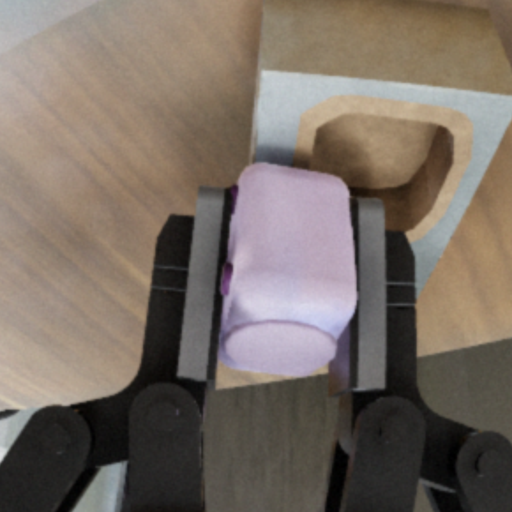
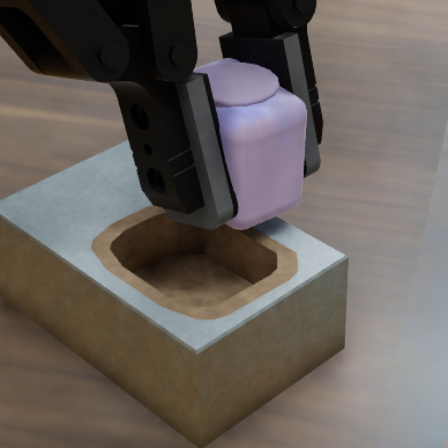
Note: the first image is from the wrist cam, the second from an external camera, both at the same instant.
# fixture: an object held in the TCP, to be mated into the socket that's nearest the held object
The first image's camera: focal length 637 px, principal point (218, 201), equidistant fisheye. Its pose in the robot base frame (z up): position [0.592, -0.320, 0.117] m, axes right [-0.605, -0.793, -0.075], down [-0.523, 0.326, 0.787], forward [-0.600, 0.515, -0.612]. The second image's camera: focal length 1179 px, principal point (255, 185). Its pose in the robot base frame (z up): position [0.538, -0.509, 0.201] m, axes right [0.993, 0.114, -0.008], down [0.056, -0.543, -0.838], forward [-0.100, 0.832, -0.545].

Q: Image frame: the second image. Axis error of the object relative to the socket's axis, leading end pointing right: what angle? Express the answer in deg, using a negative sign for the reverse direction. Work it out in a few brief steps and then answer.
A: Leading end at (233, 196)
30 mm back along its center line: (232, 94)
If it were straight, that would be at (231, 93)
The difference has a component of 1.6 px right
At about 4.14 px/mm, that's 1.6 / 4.14 = 0.4 mm
Its rear end leans asin(0.4 / 30) = 1° that way, so its leading end points left
Answer: -1
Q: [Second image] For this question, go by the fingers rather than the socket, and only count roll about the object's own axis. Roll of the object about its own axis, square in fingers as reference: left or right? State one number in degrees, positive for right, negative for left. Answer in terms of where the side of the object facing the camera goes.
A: -6
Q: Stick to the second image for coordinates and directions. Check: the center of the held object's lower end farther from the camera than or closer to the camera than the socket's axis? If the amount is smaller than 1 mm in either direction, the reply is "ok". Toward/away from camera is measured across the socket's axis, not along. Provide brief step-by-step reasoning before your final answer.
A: The second image: leading end at (233, 196), socket at (191, 254)
The first image: leading end at (282, 209), socket at (376, 181)
Let g be the gap along the axis, d the offset away from the second image's camera, and s the offset to the right in the second image
s ≈ 11.0 mm
In the second image it looks 14.1 mm out along the axis: 0.81 g + 0.59 d - 0.01 s = 14.1
In the first image it looks -20.3 mm across the axis (right is positive): -0.85 d - 0.53 s = -20.3
Solving: g = 5.1 mm, d = 17.0 mm
Answer: Farther
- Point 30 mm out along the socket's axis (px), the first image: (387, 305)
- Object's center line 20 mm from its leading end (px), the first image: (281, 289)
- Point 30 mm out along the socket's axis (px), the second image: (186, 149)
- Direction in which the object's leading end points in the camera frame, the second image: [-0.01, 0.83, 0.56]
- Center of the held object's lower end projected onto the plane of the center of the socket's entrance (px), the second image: (233, 213)
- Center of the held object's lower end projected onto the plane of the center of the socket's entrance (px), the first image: (283, 190)
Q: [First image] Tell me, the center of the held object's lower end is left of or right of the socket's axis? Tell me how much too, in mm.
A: 20.3 mm left
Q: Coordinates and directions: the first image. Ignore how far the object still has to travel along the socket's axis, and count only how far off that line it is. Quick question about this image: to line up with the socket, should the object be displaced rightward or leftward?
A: It should be displaced rightward.
